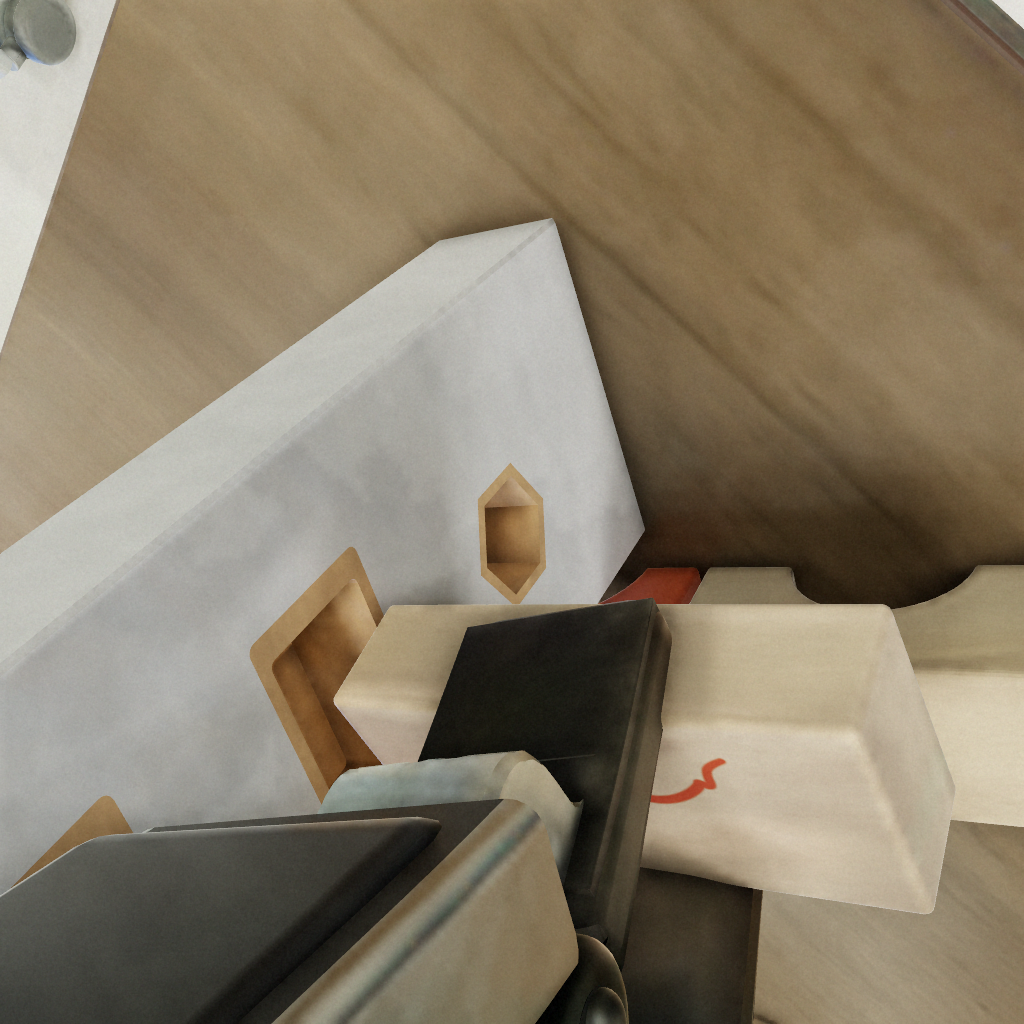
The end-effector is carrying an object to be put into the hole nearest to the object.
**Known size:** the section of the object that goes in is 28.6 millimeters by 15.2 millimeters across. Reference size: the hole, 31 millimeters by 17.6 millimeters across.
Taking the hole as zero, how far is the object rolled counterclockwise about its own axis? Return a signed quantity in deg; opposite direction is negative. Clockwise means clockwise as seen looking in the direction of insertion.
+12
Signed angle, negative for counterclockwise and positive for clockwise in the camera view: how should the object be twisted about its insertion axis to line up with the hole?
12°
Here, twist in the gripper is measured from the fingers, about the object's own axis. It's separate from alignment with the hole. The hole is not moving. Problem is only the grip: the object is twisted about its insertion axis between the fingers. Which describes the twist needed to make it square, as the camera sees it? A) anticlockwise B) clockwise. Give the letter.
B
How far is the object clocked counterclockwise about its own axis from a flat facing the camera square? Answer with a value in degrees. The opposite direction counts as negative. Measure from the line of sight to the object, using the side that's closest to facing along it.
-35
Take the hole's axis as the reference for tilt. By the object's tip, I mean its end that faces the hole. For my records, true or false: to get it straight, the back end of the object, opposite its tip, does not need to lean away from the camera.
False
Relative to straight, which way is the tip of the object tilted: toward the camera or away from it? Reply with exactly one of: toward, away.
away
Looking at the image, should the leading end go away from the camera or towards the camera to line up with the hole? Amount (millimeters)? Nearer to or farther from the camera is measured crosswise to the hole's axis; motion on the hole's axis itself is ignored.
towards, 6.4 mm
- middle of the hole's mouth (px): [361, 723]
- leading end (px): [416, 726]
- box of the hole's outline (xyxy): [269, 575, 438, 871]
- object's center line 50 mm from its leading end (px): [807, 755]
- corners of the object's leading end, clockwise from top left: [388, 602], [491, 747], [443, 844], [327, 700]
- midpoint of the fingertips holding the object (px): [628, 730]
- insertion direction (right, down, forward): [-0.85, 0.04, 0.52]
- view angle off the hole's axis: 52°
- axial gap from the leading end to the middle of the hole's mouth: 3.5 mm
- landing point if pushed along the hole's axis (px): [394, 724]
